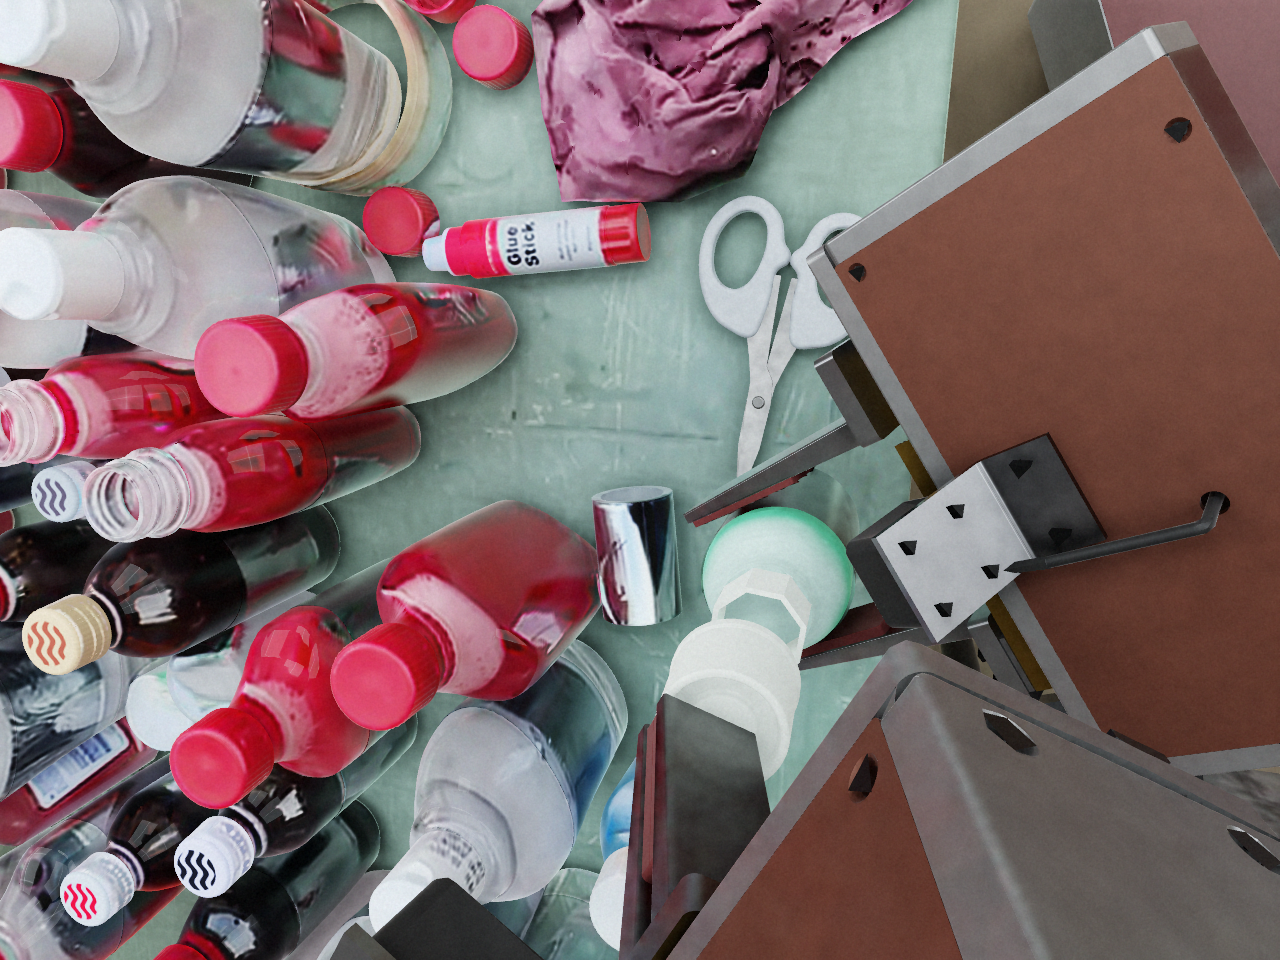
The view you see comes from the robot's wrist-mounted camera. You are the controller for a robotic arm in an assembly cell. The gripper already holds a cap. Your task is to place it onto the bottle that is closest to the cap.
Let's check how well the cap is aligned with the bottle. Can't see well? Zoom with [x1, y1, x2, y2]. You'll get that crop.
[630, 550, 900, 820]
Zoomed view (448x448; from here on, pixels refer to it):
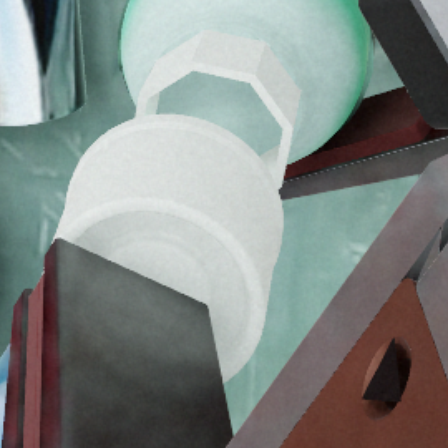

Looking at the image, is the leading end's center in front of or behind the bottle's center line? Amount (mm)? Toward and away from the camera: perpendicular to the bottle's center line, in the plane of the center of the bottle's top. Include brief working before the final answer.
Leading end at (175,209), bottle at (209,140)
Gap along the axis ≈ 17.0 mm
Pushed straight on, it lands at (191,165)
Its miss has a component of 30.2 px away from the viewer
Scale that way ≈ 5.97 px/mm
Offset = 30.2 / 5.97 = 5.1 mm
=> behind, 5.1 mm

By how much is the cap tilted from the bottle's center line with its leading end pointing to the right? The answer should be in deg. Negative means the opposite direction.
-3

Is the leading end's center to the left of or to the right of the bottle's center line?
left

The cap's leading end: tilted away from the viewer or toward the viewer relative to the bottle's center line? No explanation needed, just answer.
toward

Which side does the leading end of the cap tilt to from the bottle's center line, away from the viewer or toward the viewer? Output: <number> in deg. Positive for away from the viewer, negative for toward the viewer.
-3
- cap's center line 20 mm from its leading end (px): (157,279)
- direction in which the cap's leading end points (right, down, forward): [0.22, -0.26, 0.94]
